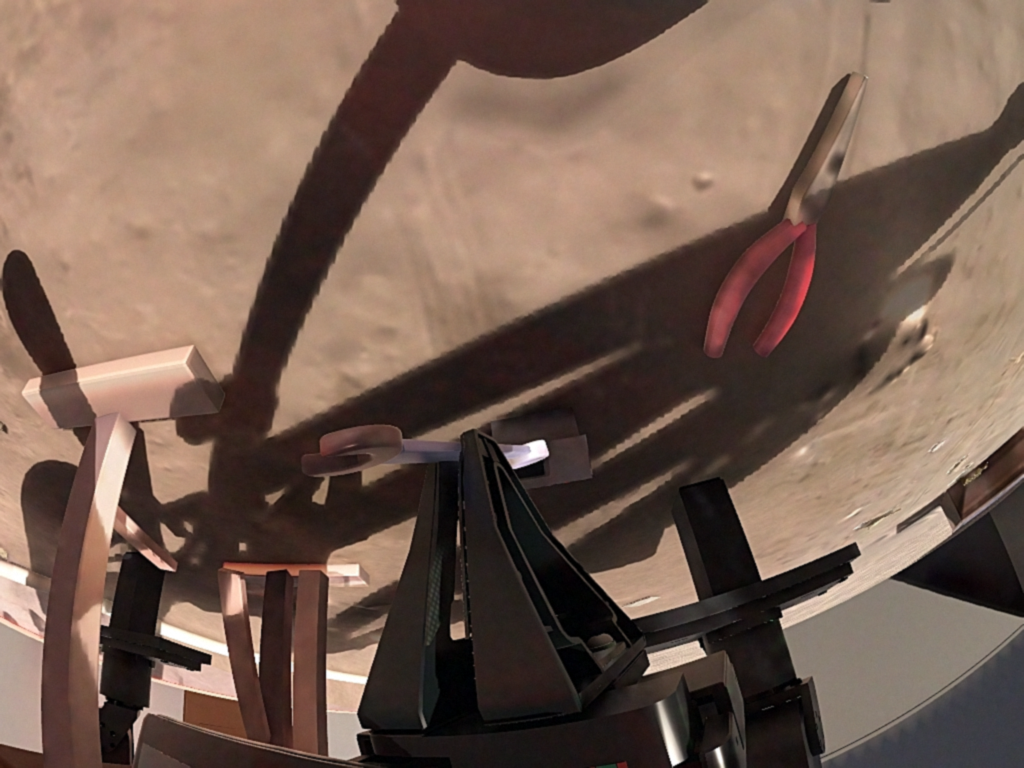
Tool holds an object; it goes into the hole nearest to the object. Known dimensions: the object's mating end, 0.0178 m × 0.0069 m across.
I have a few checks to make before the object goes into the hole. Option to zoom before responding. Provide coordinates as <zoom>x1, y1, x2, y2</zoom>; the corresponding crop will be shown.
<zoom>490, 390, 590, 490</zoom>
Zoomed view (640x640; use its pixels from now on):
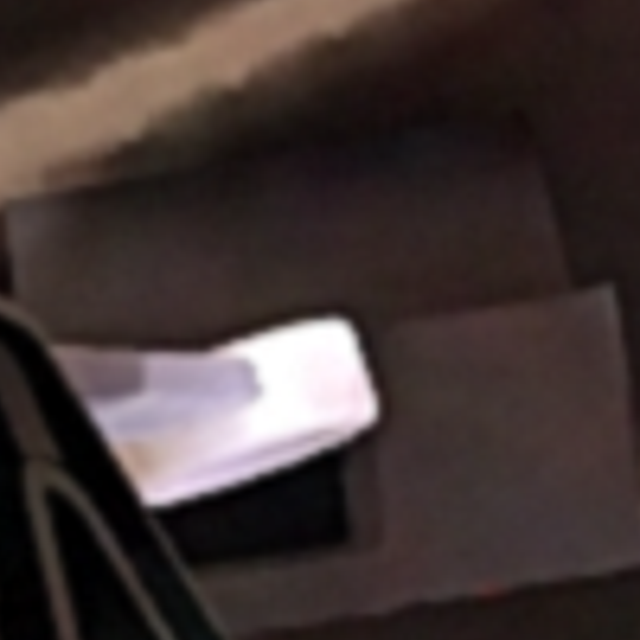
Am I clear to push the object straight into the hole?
Not yet. Tilt the object's tail end 20° right and 4° toward the top of the picture, pivoting on its leading end. Roll it 11° clockwise, as seen from its tail end. Move the object 4.7 mm left and 6.0 mm toward the bottom of the picture. Then slide it straight in.
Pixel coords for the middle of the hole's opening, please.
x=221, y=505
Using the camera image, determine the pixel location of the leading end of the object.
x=285, y=412
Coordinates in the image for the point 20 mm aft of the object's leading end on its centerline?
x=177, y=415
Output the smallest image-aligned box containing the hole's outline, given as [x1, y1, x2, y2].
[83, 427, 360, 583]
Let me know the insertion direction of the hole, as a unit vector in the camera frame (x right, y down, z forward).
[0.05, 0.21, 0.98]
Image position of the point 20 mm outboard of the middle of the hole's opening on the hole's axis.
x=215, y=498
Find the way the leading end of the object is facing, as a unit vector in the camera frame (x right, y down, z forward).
[0.38, 0.14, 0.91]
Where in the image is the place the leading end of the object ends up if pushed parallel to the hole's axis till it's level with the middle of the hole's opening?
x=285, y=423
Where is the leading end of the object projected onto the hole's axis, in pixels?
x=217, y=500
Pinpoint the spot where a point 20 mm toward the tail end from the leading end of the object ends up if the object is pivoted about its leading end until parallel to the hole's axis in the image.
x=286, y=393
